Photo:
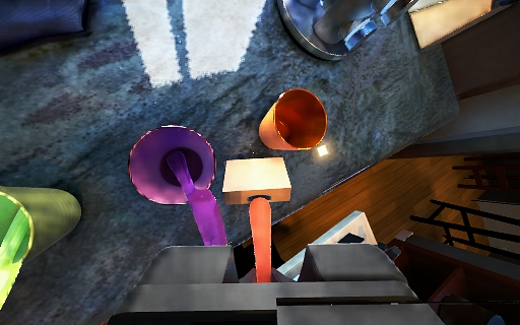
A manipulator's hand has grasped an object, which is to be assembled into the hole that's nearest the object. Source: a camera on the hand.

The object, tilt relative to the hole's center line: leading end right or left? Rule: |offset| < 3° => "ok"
ok
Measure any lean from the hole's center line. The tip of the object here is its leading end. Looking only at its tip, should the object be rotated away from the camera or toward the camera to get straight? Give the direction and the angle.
Away from the camera, 8°
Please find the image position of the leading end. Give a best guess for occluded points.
(259, 198)
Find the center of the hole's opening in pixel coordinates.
(259, 197)
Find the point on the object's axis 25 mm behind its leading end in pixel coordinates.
(261, 219)
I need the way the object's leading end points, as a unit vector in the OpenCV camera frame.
[-0.06, -0.69, 0.72]
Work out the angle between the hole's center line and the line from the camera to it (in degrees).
48
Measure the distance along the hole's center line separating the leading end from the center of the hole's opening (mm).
1.3
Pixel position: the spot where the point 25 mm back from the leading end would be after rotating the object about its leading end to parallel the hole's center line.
(261, 217)
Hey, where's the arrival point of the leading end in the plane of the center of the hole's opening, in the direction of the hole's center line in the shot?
(259, 197)
